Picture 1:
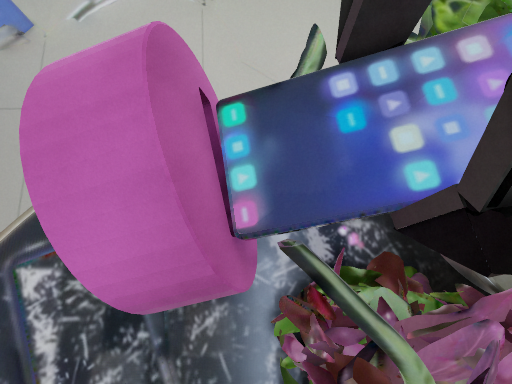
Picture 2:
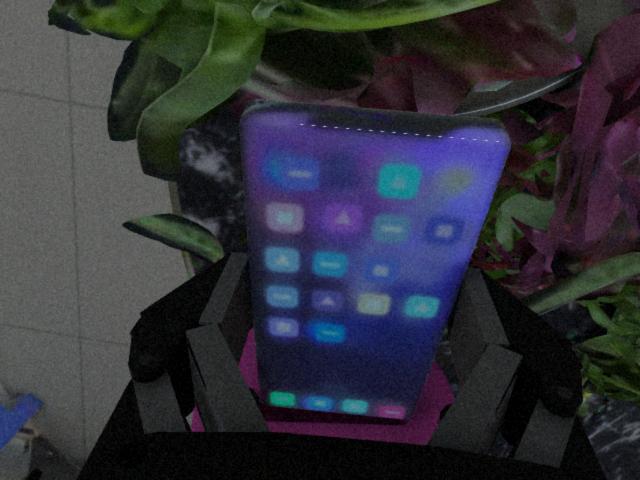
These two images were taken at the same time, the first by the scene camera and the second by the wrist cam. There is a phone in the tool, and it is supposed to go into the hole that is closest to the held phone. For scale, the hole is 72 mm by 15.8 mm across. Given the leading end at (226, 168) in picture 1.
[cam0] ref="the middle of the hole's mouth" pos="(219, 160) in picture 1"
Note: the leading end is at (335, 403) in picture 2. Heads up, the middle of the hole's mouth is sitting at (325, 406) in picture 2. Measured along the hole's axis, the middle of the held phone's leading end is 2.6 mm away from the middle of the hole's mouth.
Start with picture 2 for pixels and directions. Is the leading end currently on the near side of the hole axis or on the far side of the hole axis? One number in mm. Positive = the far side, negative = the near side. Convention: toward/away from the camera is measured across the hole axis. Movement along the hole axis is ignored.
0.0
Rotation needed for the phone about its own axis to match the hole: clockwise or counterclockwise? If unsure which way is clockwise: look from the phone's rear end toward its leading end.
Counterclockwise
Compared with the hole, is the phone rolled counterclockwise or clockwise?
Clockwise
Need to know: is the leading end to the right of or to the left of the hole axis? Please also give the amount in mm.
4.8 mm right
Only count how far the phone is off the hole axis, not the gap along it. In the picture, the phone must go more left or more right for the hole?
More left
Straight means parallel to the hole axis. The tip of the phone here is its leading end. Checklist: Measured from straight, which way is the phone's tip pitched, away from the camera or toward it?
The tip is pitched 2° away from the camera.
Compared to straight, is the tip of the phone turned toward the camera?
No
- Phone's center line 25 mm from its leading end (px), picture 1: (280, 155)
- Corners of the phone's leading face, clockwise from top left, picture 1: (213, 101), (221, 112), (240, 240), (233, 238)
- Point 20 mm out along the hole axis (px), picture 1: (260, 148)
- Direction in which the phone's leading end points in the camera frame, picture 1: [-0.96, 0.22, 0.19]
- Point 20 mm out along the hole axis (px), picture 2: (324, 380)
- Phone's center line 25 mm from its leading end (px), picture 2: (340, 371)
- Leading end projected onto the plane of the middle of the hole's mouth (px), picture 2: (335, 406)
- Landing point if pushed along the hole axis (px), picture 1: (221, 170)
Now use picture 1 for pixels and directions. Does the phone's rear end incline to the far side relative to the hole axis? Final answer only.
No
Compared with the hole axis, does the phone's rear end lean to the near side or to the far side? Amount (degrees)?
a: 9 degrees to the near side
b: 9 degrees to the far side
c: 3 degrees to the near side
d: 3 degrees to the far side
c
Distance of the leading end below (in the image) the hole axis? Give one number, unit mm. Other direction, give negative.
4.5
